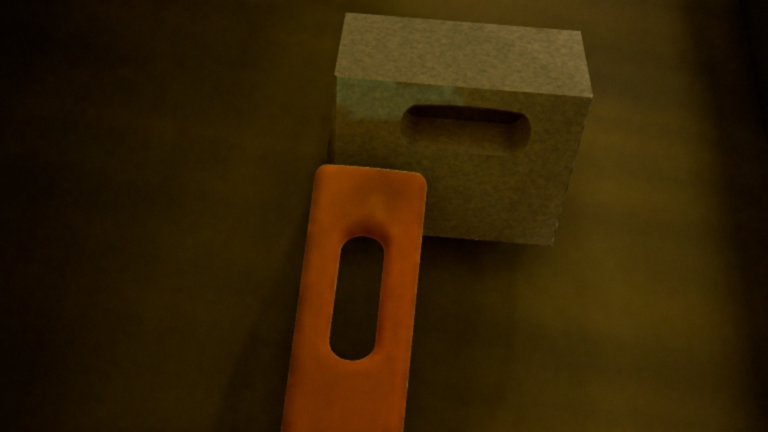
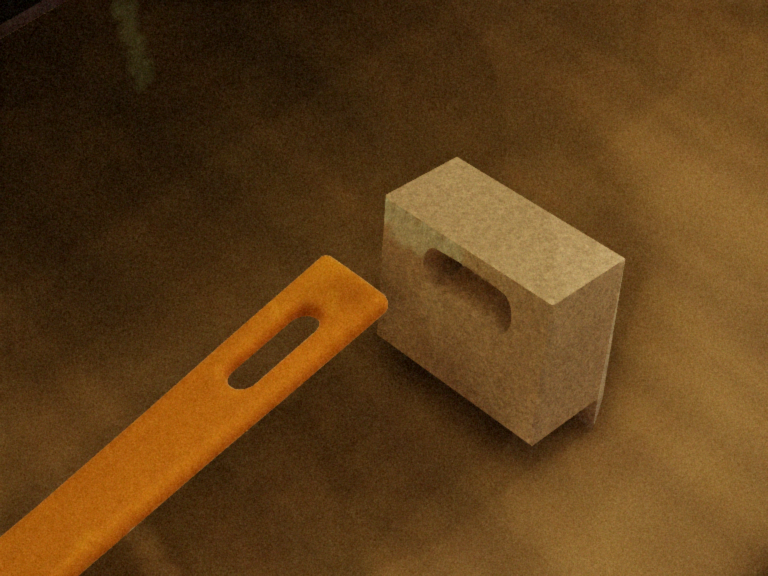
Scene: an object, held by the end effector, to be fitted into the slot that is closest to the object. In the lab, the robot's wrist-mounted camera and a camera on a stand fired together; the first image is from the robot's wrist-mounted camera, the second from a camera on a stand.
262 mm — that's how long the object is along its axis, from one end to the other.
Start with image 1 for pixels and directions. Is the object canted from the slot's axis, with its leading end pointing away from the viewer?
no
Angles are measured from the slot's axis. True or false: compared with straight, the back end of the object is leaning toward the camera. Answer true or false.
false
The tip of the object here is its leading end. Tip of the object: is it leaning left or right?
Right.
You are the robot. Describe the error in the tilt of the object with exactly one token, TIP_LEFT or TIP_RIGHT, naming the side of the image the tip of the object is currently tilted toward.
TIP_RIGHT
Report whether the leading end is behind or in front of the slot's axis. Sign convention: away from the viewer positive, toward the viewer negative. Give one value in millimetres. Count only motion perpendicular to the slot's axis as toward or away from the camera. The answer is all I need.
-1
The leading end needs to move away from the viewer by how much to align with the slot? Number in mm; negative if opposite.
1
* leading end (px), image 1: (371, 171)
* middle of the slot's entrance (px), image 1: (465, 130)
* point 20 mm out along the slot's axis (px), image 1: (465, 191)
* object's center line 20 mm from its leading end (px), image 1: (361, 258)
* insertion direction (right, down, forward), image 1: [0.06, -0.69, 0.72]
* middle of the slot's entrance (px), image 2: (466, 289)
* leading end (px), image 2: (359, 278)
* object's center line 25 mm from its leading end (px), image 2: (281, 344)
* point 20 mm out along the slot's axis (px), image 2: (406, 326)
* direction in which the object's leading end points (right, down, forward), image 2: [0.71, -0.61, 0.35]
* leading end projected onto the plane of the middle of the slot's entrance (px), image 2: (409, 249)
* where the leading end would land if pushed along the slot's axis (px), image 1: (377, 120)
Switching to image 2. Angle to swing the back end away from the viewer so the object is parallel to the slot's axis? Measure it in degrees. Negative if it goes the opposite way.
-13
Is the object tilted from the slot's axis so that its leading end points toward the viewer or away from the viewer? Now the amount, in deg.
13° toward
